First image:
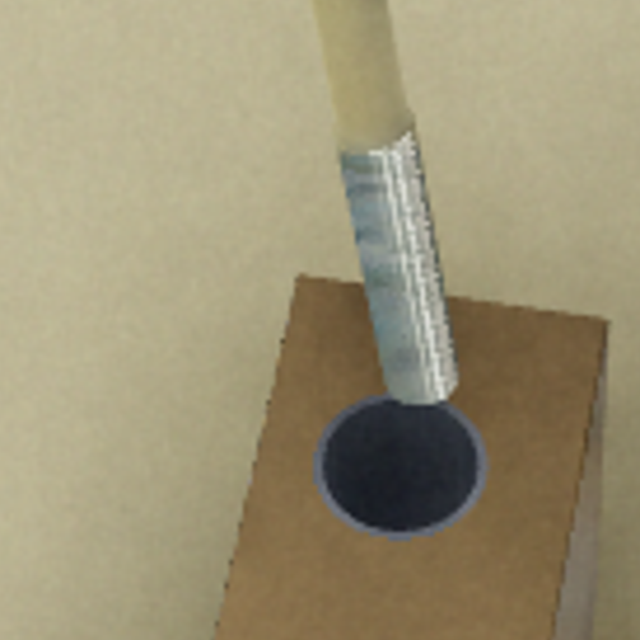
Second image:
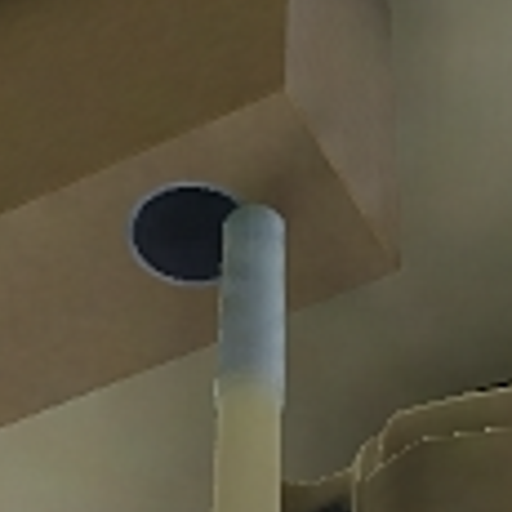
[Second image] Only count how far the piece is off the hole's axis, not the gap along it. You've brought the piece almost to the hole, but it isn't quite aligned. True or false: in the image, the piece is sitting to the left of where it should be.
False
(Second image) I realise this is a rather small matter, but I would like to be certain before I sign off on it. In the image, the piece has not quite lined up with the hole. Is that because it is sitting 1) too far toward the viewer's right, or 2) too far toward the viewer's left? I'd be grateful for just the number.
1
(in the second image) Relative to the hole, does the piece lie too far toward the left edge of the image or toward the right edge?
It lies too far toward the right edge.
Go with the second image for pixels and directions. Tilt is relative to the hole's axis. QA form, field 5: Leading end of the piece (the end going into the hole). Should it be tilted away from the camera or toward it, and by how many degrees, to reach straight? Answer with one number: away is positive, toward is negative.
-8°
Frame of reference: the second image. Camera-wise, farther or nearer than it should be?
Nearer
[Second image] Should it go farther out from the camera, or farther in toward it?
Farther out from the camera, 2 mm.
